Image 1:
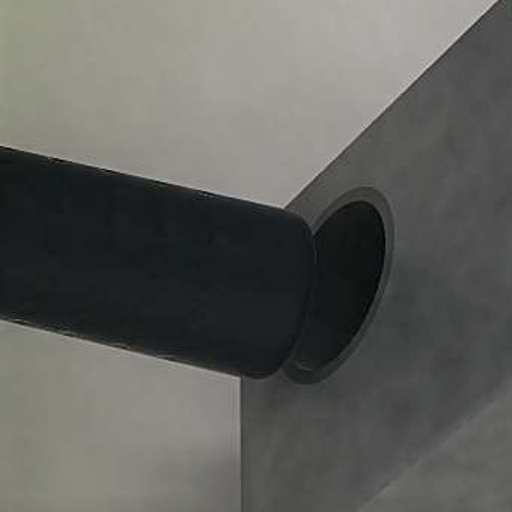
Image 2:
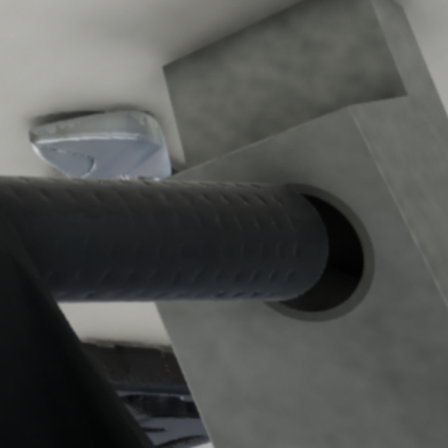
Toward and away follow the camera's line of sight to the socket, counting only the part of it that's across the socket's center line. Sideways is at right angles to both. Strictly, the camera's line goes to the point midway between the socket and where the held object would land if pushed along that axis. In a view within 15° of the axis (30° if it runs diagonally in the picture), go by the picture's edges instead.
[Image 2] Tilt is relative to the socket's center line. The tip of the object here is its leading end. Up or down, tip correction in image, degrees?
Up 9.6°
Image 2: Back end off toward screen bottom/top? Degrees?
Toward screen top, 9.6°
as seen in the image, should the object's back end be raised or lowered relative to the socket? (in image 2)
it should be lowered.
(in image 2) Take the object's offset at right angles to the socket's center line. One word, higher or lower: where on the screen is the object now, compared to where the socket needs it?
higher
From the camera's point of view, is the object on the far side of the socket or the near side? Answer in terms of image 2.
The far side
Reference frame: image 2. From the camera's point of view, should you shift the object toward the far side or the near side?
The near side
